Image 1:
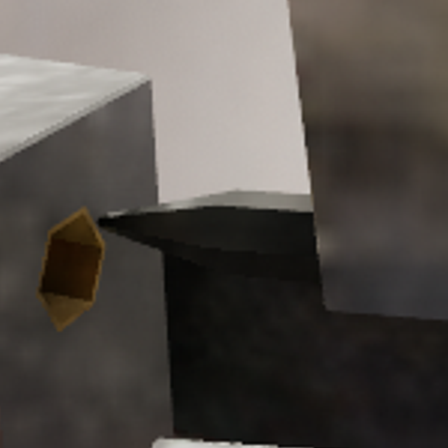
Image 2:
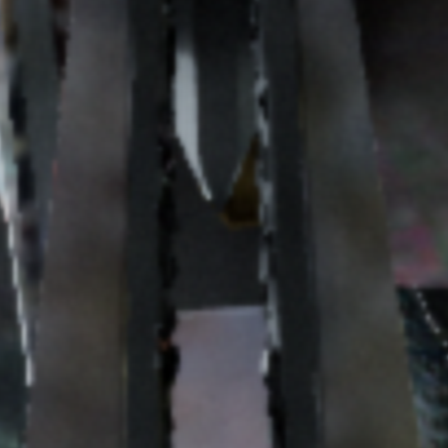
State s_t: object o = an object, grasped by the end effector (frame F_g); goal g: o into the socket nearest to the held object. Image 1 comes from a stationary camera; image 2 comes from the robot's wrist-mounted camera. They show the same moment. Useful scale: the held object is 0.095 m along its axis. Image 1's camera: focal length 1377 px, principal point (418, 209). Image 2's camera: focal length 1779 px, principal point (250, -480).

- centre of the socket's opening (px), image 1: (72, 269)
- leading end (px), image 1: (99, 221)
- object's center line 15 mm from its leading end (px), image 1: (241, 232)
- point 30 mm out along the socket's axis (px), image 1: (370, 327)
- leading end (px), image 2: (218, 208)
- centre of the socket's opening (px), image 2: (253, 182)
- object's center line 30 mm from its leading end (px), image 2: (214, 29)
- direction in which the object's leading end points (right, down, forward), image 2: [0.00, 0.78, 0.63]
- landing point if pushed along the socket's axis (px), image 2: (218, 213)
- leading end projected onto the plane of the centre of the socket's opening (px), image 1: (91, 220)
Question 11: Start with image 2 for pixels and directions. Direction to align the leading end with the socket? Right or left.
right
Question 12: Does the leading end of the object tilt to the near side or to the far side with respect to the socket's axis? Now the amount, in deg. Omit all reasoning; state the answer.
far side, 5.3°
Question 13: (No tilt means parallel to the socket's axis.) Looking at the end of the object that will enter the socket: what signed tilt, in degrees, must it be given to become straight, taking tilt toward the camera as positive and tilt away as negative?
5.3°
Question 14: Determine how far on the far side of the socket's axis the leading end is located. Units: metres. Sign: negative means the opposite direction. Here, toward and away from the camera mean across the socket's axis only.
-0.0037
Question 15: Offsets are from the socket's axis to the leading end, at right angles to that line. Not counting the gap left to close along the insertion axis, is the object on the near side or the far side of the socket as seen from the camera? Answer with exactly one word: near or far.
near
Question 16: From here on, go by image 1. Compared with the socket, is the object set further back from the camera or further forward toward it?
Further back
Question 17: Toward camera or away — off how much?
1.7 mm away from the camera.
